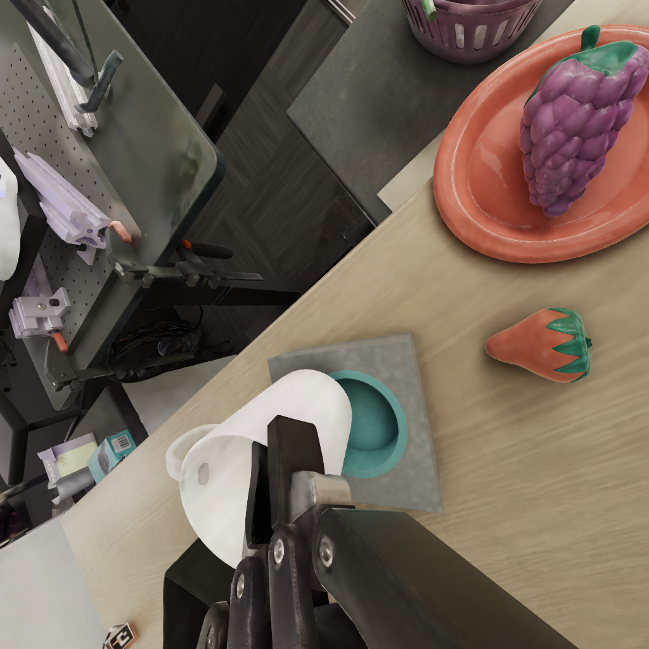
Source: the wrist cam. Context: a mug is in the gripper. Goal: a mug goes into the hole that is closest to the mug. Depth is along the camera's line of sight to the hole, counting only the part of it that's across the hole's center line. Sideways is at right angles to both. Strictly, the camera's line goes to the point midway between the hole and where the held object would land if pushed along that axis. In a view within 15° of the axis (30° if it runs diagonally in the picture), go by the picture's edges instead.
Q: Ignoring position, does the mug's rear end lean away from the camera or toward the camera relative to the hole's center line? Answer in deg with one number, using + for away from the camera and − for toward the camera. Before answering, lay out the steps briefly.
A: If it were straight, the mug would be seen about 35° from end-on
It's seen about 36° from end-on
Its rear end leans 36 - 35 = 1° away from the camera, so its leading end points toward the camera
Answer: 1

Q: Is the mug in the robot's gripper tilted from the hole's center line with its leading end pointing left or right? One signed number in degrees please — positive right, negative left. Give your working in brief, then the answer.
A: Leading end at [310, 409]
10 mm back along its center line: [306, 416]
If it were straight, that would be at [304, 414]
The difference has a component of 2.4 px right
At about 1.41 px/mm, that's 2.4 / 1.41 = 1.7 mm
Its rear end leans asin(1.7 / 10) = 10° that way, so its leading end points left
Answer: -10

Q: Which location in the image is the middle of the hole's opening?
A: [351, 424]

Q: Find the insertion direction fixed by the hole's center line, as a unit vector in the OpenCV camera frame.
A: [0.39, -0.08, 0.92]

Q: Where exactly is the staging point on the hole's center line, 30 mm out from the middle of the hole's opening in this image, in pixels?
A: [337, 446]

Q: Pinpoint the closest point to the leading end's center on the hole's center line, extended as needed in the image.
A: [348, 428]

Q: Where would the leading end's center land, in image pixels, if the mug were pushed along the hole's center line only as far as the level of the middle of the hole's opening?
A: [314, 405]

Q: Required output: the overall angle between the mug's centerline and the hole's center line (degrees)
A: 10 deg

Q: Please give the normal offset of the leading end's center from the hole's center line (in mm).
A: 31.3 mm
